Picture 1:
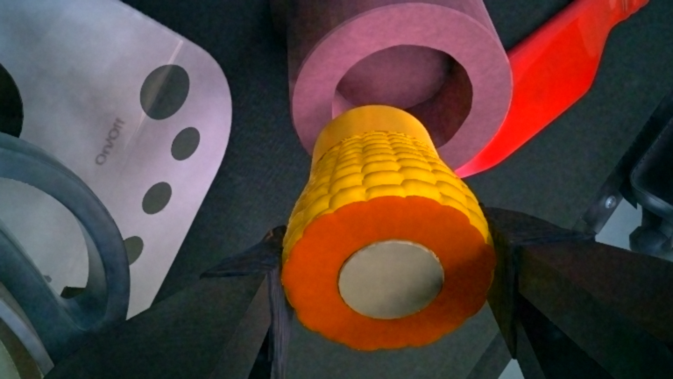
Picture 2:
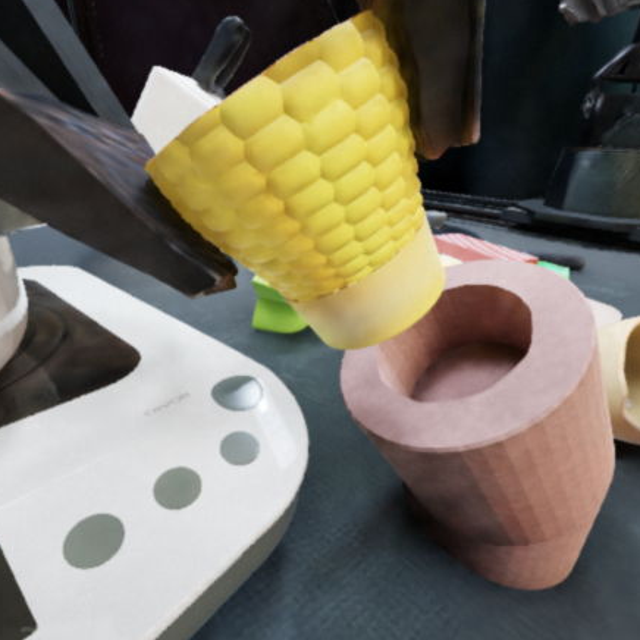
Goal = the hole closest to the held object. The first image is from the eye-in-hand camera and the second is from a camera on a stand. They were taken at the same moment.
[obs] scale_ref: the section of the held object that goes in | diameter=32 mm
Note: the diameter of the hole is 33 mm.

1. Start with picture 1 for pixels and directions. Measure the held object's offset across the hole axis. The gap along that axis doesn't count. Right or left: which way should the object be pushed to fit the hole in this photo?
It should be pushed to the right.
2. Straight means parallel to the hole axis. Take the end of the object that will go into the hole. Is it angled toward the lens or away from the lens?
Away from the lens
